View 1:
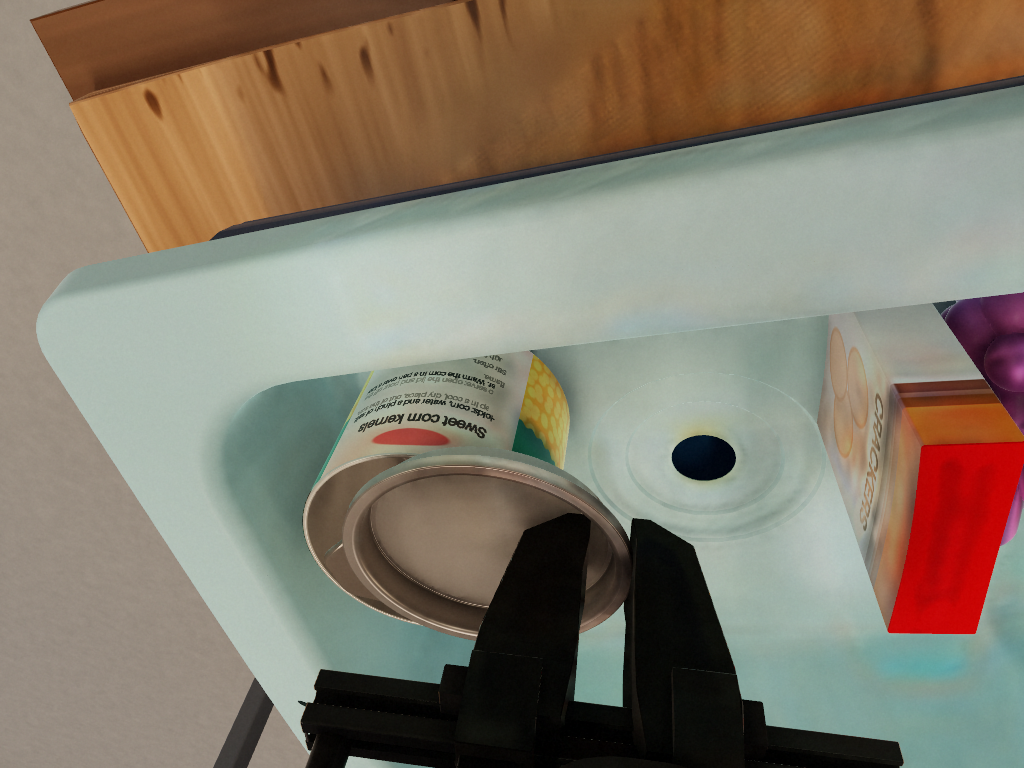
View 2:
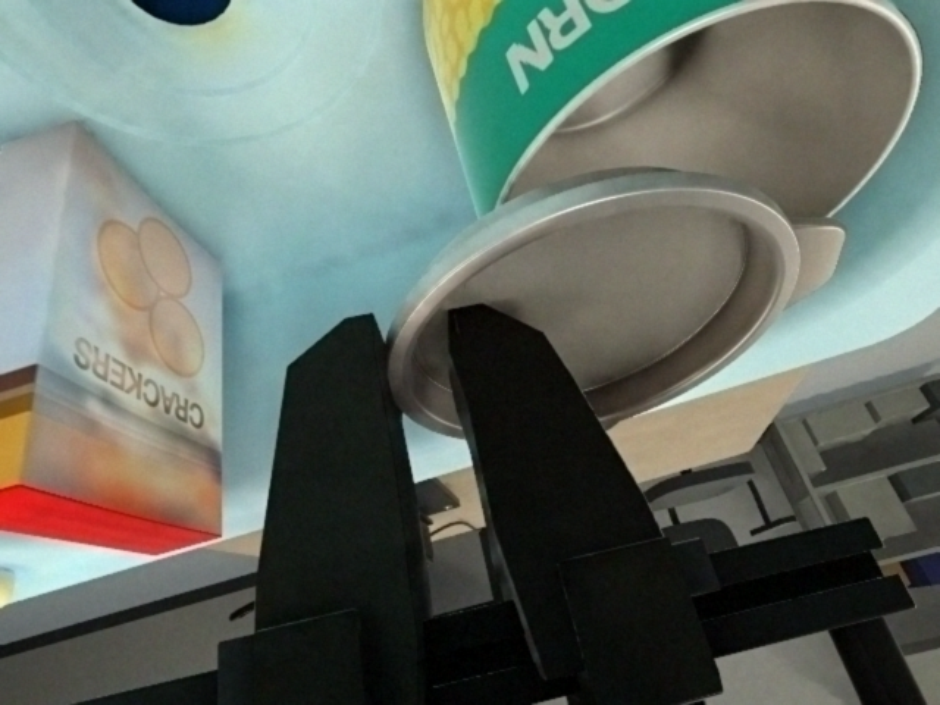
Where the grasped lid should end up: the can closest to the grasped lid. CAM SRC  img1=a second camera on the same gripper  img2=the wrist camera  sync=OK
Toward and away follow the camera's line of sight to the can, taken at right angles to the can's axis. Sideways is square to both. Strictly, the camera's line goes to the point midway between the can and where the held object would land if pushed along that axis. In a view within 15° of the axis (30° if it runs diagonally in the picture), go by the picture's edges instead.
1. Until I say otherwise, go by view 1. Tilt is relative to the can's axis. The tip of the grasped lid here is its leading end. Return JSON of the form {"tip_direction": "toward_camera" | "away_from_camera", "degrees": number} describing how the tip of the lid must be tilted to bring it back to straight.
{"tip_direction": "away_from_camera", "degrees": 5}

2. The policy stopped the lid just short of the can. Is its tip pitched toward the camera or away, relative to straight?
Its tip is pitched toward the camera.

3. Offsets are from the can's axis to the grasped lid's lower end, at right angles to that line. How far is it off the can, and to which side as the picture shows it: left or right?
13.7 mm to the right

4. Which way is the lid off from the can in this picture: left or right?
right

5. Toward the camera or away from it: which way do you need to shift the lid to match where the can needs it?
Away

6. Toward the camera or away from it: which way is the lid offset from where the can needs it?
Toward

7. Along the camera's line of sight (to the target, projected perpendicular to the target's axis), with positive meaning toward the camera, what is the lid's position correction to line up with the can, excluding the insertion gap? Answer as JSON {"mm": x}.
{"mm": -17.1}

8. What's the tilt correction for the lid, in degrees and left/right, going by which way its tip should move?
2° right

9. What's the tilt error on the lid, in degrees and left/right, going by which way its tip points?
2° left
